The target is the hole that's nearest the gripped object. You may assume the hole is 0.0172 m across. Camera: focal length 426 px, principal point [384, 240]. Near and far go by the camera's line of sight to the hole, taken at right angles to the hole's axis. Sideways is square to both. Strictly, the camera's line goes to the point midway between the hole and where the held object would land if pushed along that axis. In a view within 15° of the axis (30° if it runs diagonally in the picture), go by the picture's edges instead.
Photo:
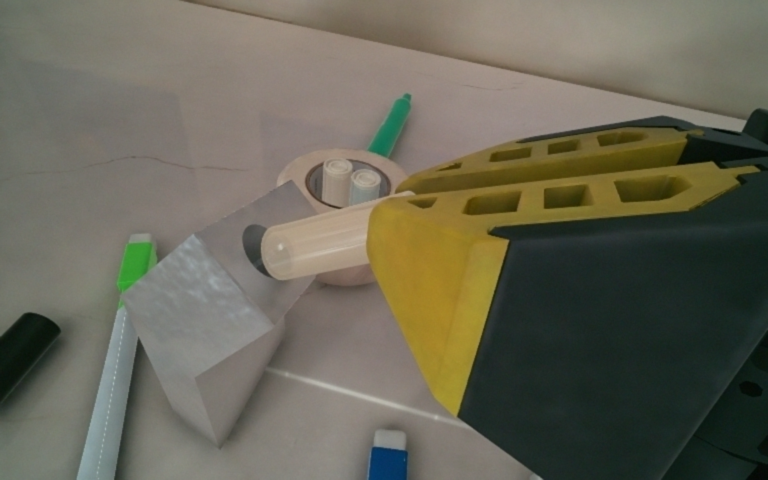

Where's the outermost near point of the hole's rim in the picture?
[251, 263]
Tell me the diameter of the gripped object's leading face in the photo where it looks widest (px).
55
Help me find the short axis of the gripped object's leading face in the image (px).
36
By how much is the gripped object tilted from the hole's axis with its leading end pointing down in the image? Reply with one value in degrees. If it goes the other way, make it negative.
-18
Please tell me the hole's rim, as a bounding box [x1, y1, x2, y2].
[242, 224, 291, 278]
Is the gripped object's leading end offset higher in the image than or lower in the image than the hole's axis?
lower
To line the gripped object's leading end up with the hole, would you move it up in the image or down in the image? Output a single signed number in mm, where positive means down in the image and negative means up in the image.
-2.4
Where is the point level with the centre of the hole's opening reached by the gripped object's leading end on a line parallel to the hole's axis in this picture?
[273, 258]
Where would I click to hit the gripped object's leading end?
[279, 253]
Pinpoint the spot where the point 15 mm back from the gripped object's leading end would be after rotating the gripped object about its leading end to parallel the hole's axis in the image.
[319, 225]
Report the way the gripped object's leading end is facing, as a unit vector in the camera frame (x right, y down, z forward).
[-0.88, 0.20, 0.43]
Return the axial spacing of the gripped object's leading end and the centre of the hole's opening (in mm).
2.8
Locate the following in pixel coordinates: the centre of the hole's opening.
[267, 251]
